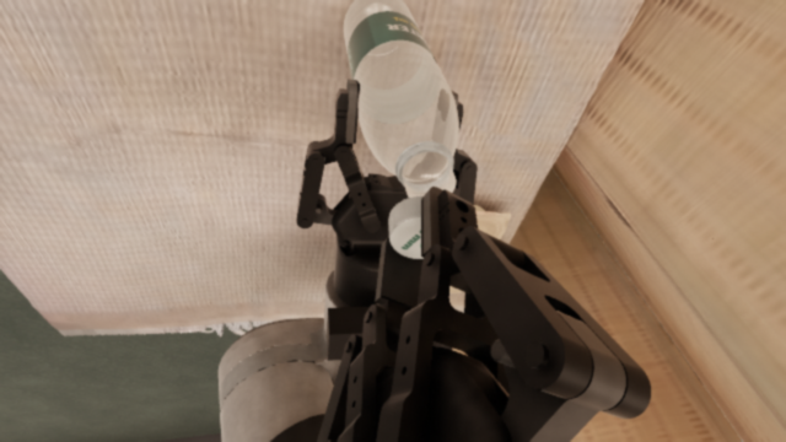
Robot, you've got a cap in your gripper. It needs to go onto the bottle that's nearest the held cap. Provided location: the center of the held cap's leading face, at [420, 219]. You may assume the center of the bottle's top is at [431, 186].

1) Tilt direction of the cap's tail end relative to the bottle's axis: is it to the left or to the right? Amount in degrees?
8° left
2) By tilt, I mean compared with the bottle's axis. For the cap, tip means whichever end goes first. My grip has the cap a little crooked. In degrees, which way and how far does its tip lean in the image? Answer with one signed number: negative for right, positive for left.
-8°
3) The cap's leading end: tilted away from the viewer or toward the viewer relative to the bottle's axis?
Away
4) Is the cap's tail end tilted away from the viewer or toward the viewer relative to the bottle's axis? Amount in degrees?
3° toward
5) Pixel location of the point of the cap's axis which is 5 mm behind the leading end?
[421, 226]
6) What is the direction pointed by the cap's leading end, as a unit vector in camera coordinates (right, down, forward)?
[0.01, -0.72, 0.70]
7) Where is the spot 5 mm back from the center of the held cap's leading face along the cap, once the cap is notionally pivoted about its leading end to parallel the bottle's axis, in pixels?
[422, 226]
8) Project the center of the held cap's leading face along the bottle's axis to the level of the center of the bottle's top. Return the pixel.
[413, 192]
